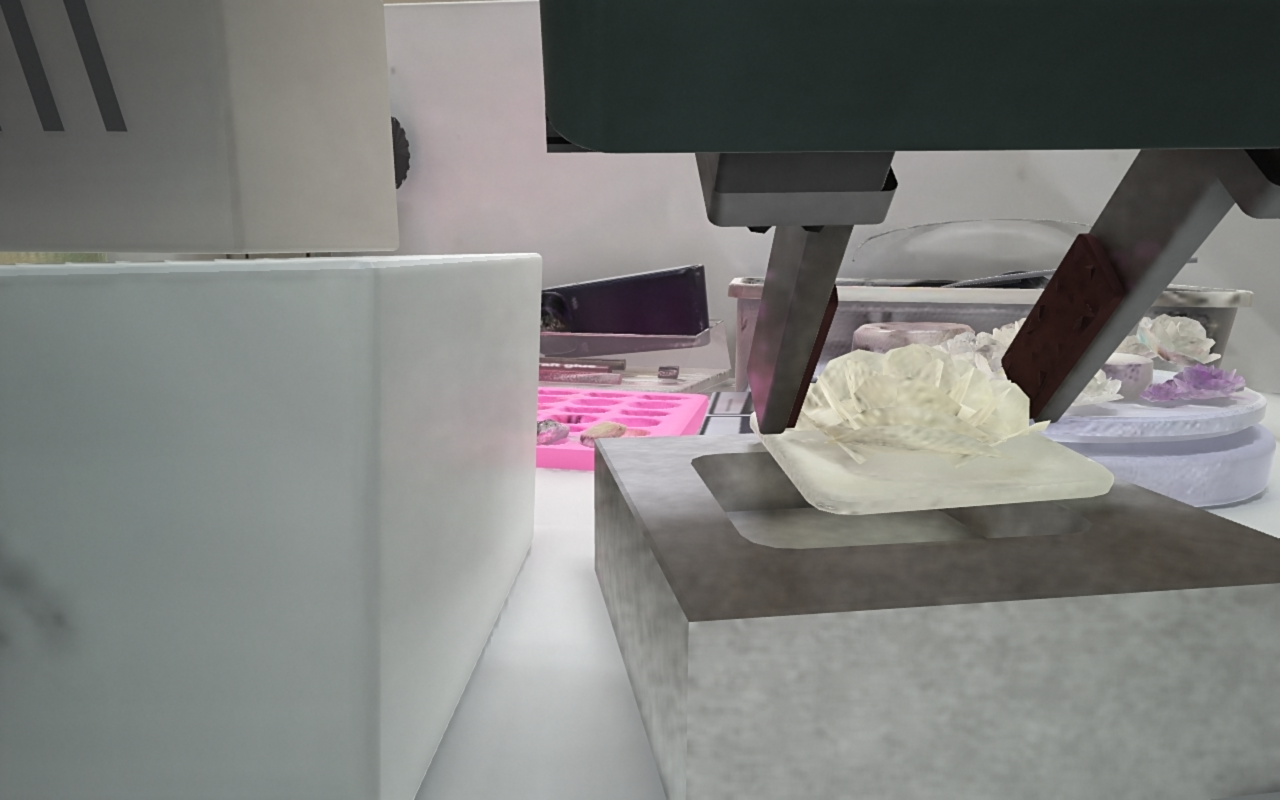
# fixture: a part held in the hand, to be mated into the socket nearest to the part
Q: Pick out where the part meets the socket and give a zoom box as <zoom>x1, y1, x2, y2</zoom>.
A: <zoom>560, 80, 1280, 800</zoom>
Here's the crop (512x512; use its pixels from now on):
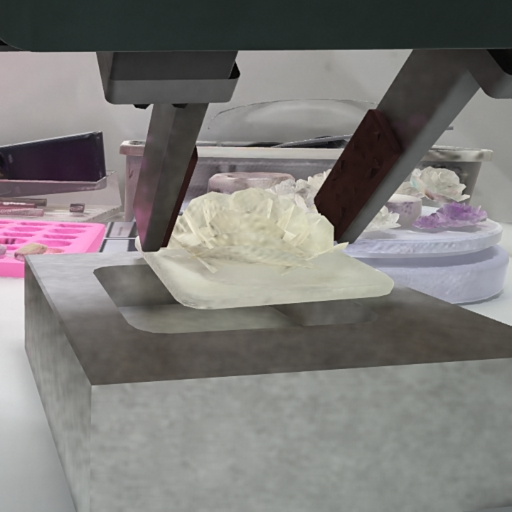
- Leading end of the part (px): [245, 265]
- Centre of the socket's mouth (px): [213, 289]
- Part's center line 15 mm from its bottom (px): [248, 219]
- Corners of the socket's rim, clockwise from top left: [79, 266], [263, 260], [395, 321], [138, 335]
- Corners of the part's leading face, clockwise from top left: [121, 242], [287, 233], [407, 296], [184, 313]
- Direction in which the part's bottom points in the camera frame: [0.01, 0.96, 0.26]
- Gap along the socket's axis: 3.7 mm
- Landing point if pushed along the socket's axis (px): [244, 277]
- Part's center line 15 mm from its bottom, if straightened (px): [248, 218]
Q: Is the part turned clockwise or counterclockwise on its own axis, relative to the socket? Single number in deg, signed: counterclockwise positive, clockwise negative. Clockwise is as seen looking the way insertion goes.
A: -1
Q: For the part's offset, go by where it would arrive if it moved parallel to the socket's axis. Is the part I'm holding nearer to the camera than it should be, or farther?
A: It's farther than it should be.
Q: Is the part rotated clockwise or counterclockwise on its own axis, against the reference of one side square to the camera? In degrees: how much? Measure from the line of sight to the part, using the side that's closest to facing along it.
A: 26° counterclockwise
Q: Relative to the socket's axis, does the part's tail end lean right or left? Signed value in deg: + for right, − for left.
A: 0
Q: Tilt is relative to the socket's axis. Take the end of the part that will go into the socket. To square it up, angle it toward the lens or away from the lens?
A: Toward the lens
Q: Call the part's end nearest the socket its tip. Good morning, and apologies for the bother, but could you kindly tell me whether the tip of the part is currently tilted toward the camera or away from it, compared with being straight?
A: Away
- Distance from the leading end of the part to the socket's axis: 19.3 mm
